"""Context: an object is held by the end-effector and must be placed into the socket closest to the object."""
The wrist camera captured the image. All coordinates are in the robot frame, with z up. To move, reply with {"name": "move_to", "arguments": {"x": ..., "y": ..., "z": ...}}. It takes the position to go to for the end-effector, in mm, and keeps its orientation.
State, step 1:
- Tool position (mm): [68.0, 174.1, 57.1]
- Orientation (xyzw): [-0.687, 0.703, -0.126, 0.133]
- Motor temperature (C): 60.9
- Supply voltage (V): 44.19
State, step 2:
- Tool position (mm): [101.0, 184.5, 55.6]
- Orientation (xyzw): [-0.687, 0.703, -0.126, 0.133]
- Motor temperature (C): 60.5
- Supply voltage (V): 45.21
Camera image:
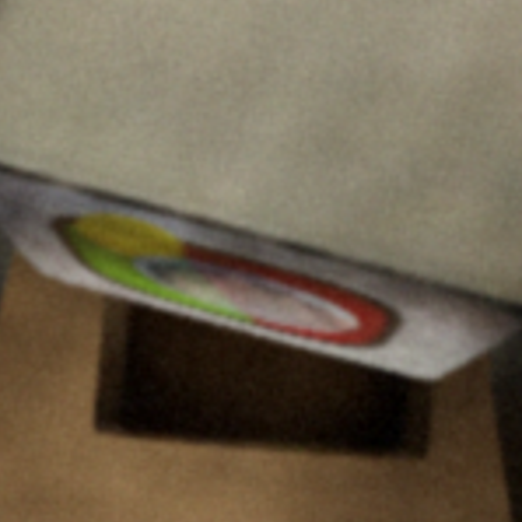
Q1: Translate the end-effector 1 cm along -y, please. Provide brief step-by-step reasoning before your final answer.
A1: Now at [101.0, 184.5, 55.6]
Move by [0.0, -10.0, 0.0]
x: 101.0 + 0.0 = 101.0
y: 184.5 - 10.0 = 174.5
z: 55.6 + 0.0 = 55.6
=> {"name": "move_to", "arguments": {"x": 101.0, "y": 174.5, "z": 55.6}}
